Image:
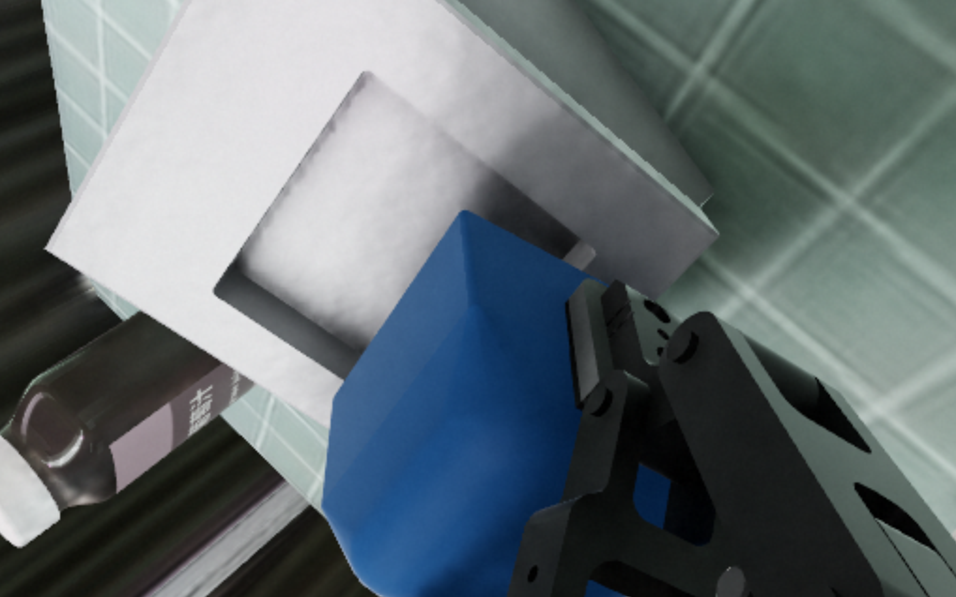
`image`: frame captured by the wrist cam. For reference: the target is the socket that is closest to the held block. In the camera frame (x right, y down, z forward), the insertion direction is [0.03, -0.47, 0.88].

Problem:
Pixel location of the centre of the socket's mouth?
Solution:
[400, 273]

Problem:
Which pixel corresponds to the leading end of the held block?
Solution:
[503, 364]

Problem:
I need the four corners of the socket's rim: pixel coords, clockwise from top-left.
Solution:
[365, 67], [598, 252], [428, 436], [209, 292]

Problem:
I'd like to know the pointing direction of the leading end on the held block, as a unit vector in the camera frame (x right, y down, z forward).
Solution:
[-0.06, -0.63, 0.78]

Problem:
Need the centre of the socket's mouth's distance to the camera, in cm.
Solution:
19.8 cm

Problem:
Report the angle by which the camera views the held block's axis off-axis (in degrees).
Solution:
40 degrees

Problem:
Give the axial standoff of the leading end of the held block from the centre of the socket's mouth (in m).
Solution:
0.0091 m

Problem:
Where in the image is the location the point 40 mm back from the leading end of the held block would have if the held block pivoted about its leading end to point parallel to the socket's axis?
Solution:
[506, 458]

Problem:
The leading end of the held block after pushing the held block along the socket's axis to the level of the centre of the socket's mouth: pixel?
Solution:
[503, 347]

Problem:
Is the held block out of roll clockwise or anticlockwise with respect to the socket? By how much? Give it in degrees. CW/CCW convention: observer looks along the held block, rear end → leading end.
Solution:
Anticlockwise, 6 degrees

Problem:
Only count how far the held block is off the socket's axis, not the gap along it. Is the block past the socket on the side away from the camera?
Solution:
Yes

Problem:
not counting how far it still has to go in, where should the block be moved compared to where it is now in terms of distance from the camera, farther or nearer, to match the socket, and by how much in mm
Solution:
nearer, 17.5 mm

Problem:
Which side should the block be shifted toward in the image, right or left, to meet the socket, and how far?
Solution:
Left, 27.7 mm

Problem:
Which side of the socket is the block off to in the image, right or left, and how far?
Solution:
Right, 27.7 mm

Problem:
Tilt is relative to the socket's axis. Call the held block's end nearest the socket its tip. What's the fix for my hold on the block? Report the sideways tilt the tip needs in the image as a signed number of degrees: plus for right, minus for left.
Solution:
6°

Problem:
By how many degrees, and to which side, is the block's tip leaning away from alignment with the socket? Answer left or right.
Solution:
6 degrees, left

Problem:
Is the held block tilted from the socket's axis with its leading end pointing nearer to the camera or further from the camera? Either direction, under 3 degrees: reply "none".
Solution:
Nearer

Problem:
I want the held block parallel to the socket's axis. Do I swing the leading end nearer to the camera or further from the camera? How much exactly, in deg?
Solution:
Further, 10 degrees
